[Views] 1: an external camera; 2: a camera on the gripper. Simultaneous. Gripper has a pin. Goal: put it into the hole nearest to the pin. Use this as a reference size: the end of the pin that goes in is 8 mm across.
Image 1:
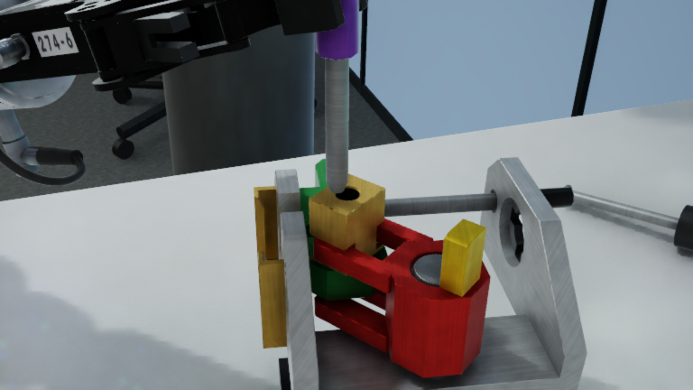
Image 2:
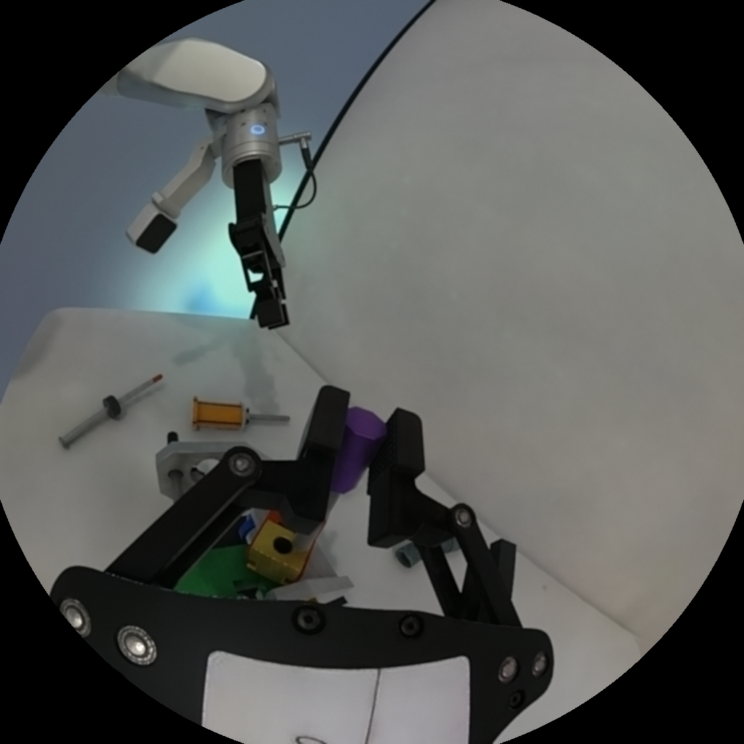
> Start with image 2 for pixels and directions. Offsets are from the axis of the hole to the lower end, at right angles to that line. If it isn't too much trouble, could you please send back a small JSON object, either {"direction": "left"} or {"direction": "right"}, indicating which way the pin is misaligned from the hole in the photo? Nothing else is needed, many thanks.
{"direction": "right"}
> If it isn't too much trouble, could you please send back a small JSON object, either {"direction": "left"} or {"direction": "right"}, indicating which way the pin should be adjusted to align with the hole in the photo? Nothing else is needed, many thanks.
{"direction": "left"}
